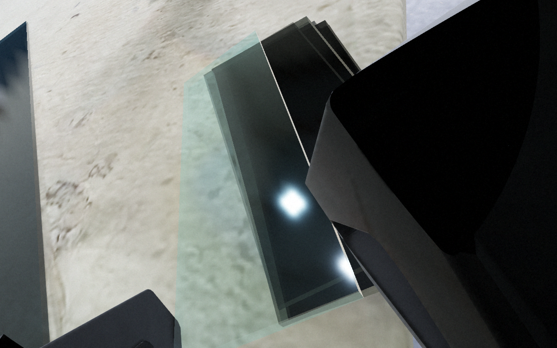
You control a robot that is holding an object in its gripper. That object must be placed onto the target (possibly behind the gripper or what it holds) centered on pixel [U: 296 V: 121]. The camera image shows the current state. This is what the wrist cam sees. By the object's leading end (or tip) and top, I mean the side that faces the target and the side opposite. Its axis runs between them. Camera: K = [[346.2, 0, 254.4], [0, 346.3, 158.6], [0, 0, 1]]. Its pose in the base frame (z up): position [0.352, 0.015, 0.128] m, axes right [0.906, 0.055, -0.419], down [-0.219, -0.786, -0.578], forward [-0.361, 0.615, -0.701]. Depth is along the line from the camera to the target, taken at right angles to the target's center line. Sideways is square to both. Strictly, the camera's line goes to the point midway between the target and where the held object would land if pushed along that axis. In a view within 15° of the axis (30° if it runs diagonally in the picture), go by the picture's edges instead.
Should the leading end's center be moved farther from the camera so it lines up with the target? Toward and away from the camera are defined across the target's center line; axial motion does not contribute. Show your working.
Leading end at [235, 137], target at [296, 121]
Gap along the axis ≈ 13.6 mm
Pushed straight on, it lands at [249, 156]
Its miss has a component of 4.8 px closer to the camera
Scale that way ≈ 1.56 px/mm
Offset = 4.8 / 1.56 = 3.1 mm
So: Yes
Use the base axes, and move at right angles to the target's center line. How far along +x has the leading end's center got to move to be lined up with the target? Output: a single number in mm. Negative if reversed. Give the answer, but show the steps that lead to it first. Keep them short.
Move right ≈ 25.8 mm, along [0.91, 0.41, 0.00]
Move farther from the camera ≈ 3.1 mm, along [-0.41, 0.91, 0.00]
x: 25.8 × 0.91 + 3.1 × -0.41 = 22.2 mm
So: +22.2
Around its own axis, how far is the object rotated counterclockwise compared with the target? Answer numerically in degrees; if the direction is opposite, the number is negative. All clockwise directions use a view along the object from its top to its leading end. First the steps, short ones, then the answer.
Across its leading end, its midline runs from [186, 163] to [287, 109]
Matched to the target, that would run from [186, 165] to [287, 108]
So it's rolled about 2° clockwise
So: -2
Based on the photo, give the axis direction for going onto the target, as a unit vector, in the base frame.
[0.00, 0.00, -1.00]
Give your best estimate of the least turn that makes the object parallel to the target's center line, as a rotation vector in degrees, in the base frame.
[5, 4, 0]
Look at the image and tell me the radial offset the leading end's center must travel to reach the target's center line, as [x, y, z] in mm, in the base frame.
[22.2, 13.4, 0.0]
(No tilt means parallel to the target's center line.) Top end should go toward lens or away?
toward
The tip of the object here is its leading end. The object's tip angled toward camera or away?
toward
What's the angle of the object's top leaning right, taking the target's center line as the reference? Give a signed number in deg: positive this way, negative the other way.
-2
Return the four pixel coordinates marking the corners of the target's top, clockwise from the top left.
[210, 69], [306, 15], [490, 239], [278, 326]
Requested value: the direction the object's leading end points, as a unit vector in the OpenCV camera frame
[0.48, 0.63, 0.61]
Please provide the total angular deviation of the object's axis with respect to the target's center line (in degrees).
7
